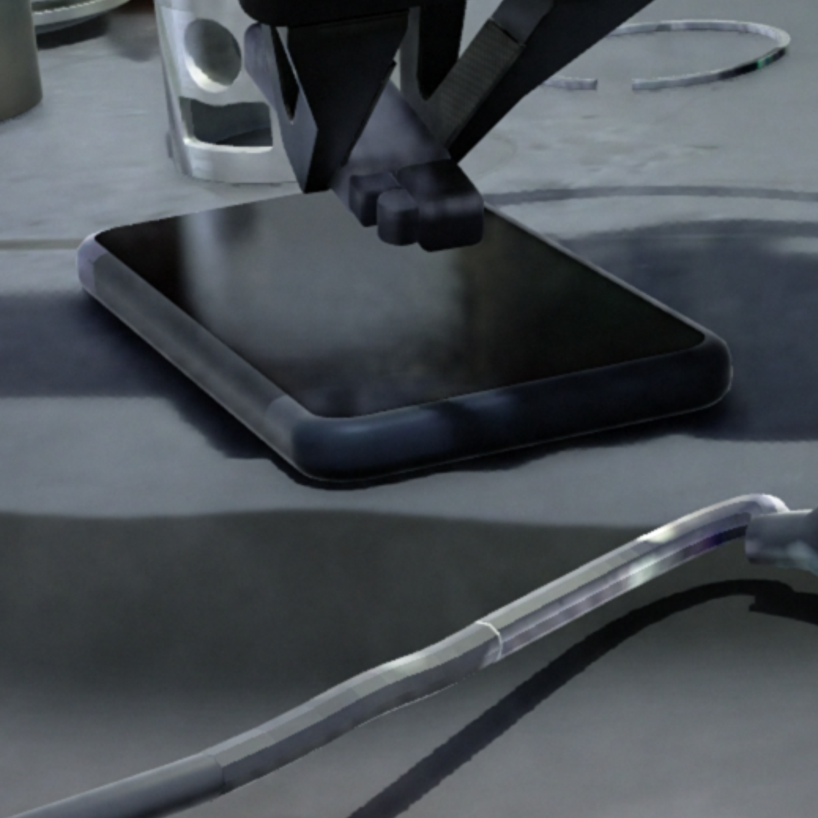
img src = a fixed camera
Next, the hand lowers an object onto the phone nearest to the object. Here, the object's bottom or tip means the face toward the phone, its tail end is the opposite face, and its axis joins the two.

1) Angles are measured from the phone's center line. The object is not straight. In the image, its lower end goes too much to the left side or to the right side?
left

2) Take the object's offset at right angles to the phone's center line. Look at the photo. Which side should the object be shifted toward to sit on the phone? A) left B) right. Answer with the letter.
B

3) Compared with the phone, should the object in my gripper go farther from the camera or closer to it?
It should go closer to the camera.

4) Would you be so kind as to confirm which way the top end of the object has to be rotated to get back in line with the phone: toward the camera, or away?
Away

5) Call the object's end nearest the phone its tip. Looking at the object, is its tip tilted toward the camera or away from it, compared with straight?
away

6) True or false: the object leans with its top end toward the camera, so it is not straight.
True
